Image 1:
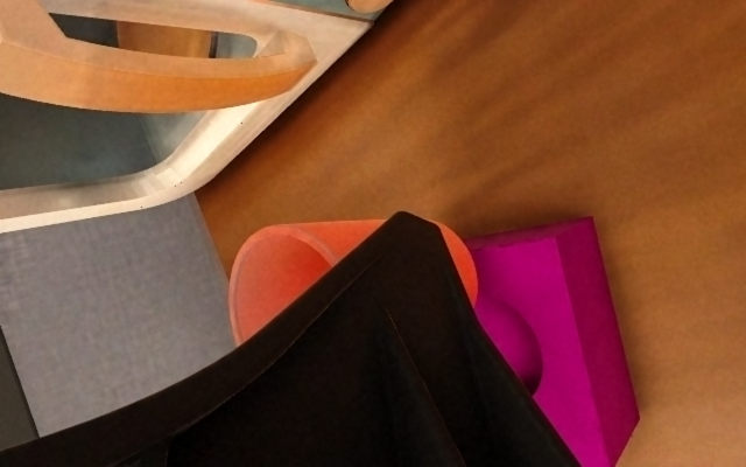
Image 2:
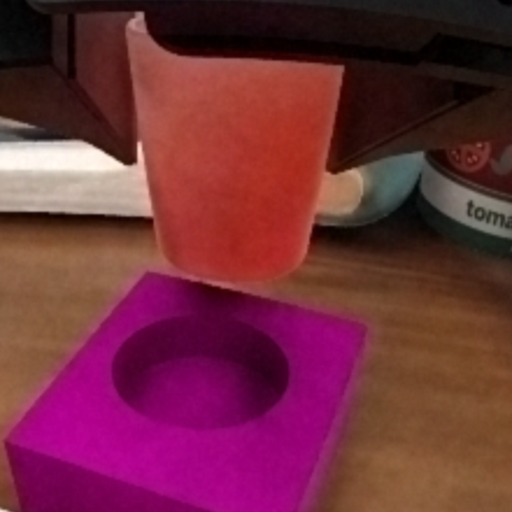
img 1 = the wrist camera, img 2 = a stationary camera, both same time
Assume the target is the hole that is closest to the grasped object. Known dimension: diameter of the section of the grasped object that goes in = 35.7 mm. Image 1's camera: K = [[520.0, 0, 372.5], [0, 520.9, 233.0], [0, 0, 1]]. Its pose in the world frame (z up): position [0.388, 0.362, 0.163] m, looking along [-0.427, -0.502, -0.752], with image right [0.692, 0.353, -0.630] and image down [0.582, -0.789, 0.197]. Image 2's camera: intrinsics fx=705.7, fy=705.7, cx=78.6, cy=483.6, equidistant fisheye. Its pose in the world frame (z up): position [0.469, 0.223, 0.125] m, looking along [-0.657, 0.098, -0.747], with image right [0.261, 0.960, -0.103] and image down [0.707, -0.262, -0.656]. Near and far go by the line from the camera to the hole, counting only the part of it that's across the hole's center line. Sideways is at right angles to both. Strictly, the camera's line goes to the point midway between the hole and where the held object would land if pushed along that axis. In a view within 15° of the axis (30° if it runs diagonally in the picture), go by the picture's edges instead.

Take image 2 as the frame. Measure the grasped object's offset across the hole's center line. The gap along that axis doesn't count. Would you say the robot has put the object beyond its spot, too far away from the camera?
Yes

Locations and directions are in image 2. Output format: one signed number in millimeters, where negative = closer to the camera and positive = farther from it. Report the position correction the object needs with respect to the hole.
-26.5

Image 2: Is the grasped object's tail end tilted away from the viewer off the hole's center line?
yes

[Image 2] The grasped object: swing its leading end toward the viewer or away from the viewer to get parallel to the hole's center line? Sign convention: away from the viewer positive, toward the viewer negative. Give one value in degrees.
2.3

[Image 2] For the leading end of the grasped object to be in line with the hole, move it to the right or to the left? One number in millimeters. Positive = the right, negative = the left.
-6.2
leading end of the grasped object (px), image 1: [429, 275]
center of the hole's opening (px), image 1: [482, 351]
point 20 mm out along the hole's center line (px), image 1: [447, 378]
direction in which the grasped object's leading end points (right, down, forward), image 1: [0.64, -0.16, 0.75]
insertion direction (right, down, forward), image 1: [0.63, -0.20, 0.75]
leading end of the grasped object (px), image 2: [231, 251]
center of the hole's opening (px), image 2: [200, 366]
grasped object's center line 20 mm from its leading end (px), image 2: [234, 169]
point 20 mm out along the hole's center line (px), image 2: [201, 285]
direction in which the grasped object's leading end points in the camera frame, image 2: [0.09, 0.69, 0.72]
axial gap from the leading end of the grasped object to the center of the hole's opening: 12.3 mm
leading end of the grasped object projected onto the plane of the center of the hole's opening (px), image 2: [230, 296]
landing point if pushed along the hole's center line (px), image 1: [451, 265]
